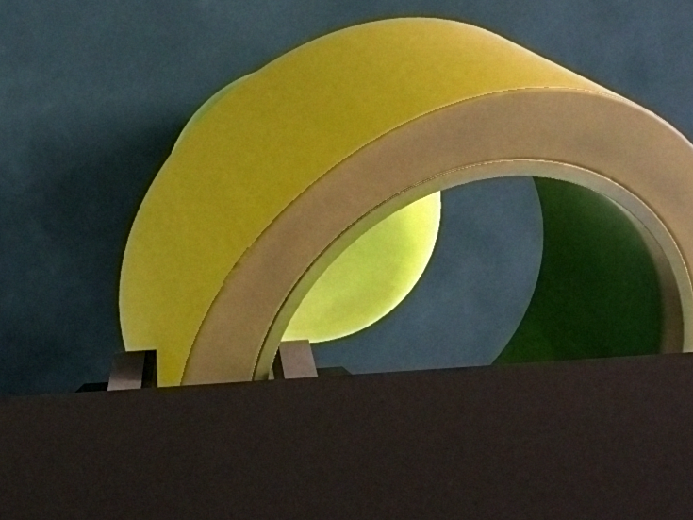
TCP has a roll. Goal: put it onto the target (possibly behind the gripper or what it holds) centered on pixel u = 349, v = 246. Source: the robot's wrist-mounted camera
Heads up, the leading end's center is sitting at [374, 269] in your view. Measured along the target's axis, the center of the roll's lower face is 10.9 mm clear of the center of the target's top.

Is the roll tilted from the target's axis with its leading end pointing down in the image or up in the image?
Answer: up

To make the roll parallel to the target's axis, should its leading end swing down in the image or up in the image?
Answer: down

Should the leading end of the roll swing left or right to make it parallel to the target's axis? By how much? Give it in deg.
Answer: left, 1°

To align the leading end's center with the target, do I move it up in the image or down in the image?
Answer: up

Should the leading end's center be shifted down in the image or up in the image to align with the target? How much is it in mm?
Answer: up, 1.5 mm

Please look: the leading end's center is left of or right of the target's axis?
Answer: right

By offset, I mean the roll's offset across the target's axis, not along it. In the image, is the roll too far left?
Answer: No

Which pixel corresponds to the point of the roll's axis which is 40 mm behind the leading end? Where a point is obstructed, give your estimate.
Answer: [458, 363]

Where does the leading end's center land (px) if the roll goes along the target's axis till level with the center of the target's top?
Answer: [355, 252]

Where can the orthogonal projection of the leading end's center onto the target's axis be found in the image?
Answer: [368, 263]
